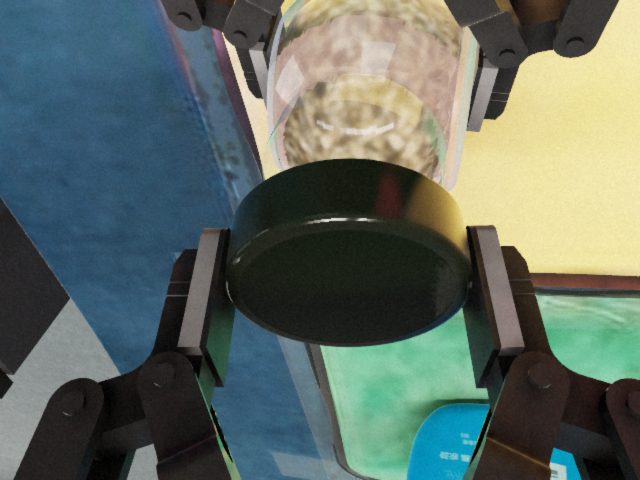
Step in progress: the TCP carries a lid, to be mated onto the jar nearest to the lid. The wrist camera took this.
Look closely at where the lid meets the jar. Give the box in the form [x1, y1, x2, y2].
[160, 40, 520, 400]
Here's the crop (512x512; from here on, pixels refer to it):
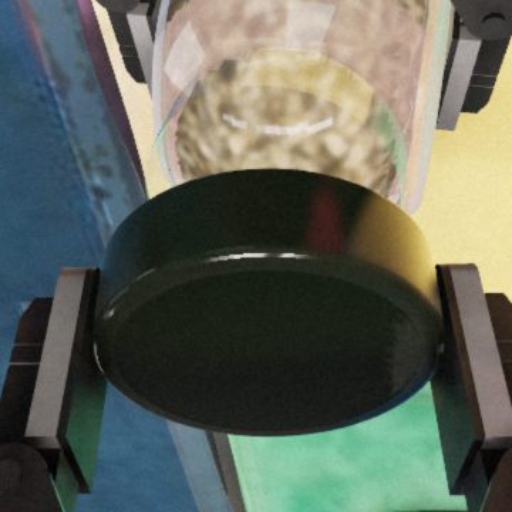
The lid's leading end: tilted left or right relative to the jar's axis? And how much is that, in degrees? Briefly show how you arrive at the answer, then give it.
Leading end at (266, 283)
10 mm back along its center line: (266, 325)
If it were straight, that would be at (257, 318)
The difference has a component of 11.1 px right
At about 5.28 px/mm, that's 11.1 / 5.28 = 2.1 mm
Its rear end leans asin(2.1 / 10) = 12° that way, so its leading end points left
So: left, 12°
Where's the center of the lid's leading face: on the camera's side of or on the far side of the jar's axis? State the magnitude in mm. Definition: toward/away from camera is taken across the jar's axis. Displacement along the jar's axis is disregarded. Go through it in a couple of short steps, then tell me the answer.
Leading end at (266, 283), jar at (277, 177)
Gap along the axis ≈ 40.6 mm
Pushed straight on, it lands at (295, 170)
Its miss has a component of 11.0 px towards the camera
Scale that way ≈ 3.5 px/mm
Offset = 11.0 / 3.5 = 3.1 mm
So: camera's side, 3.1 mm
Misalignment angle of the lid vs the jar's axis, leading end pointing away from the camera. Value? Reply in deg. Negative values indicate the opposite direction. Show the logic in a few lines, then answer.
Leading end at (266, 283)
10 mm back along its center line: (266, 325)
If it were straight, that would be at (257, 318)
The difference has a component of 5.7 px away from the camera
At about 3.68 px/mm, that's 5.7 / 3.68 = 1.5 mm
Its rear end leans asin(1.5 / 10) = 9° that way, so its leading end points towards the camera
So: -9
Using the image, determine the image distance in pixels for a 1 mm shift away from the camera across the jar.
3.5
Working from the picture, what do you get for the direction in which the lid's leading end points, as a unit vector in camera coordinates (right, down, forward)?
[0.03, -0.80, 0.60]
